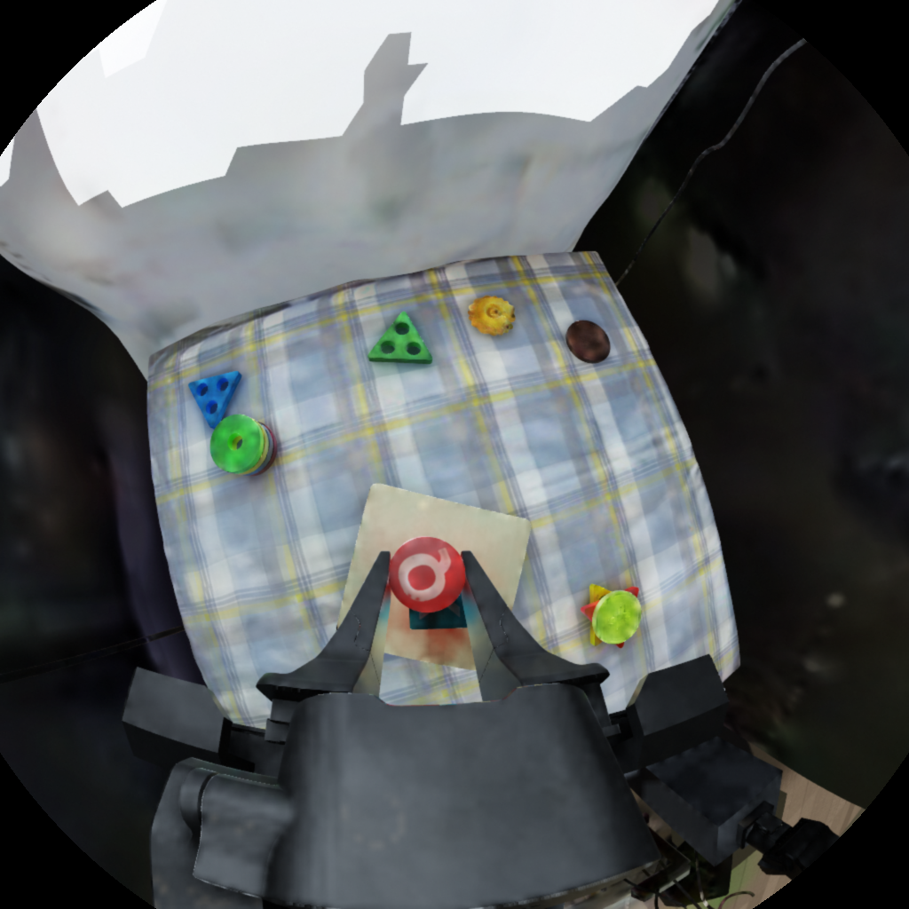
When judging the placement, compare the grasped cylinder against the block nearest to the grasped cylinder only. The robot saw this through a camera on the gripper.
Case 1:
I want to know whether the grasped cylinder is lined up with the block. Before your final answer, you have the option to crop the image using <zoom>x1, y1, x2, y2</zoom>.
<zoom>320, 450, 520, 650</zoom>
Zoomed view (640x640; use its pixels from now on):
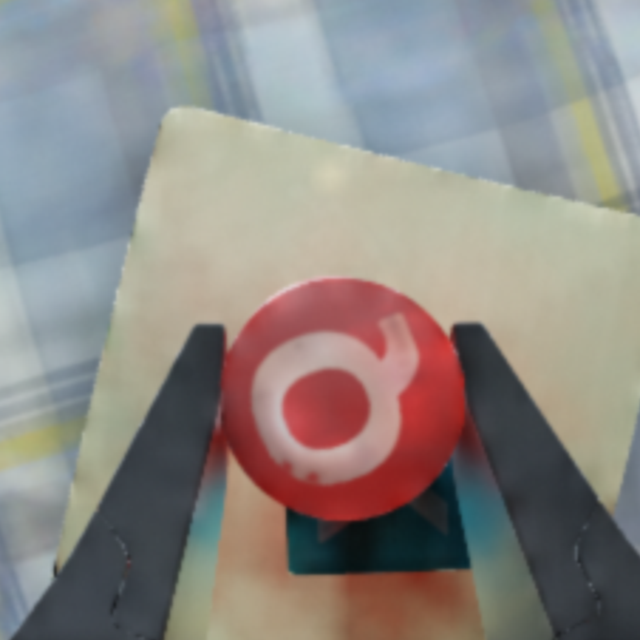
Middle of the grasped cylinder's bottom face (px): [335, 379]
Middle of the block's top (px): [382, 481]
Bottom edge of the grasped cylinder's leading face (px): [335, 481]
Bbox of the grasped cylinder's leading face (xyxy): [230, 276, 438, 481]
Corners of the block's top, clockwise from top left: [281, 385], [478, 381], [481, 571], [286, 577]
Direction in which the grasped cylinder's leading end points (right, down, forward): [-0.11, 0.21, 0.97]
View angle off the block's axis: 12°
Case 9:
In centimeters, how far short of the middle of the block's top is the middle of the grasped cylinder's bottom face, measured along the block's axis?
Hard to tell when looking along the axis: probably 0.00 to 1.60 cm. A look from the side would settle it.
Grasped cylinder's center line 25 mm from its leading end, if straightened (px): [342, 400]
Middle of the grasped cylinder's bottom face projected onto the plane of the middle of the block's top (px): [334, 378]
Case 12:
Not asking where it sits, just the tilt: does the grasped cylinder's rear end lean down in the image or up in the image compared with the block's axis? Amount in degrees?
0°
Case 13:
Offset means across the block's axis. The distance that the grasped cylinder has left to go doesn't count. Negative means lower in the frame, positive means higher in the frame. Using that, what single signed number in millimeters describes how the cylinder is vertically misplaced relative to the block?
+15.7 mm
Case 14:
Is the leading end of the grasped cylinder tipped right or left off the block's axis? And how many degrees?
0°
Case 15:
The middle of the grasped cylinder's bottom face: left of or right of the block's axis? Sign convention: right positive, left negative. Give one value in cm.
-0.70
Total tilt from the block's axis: 0°
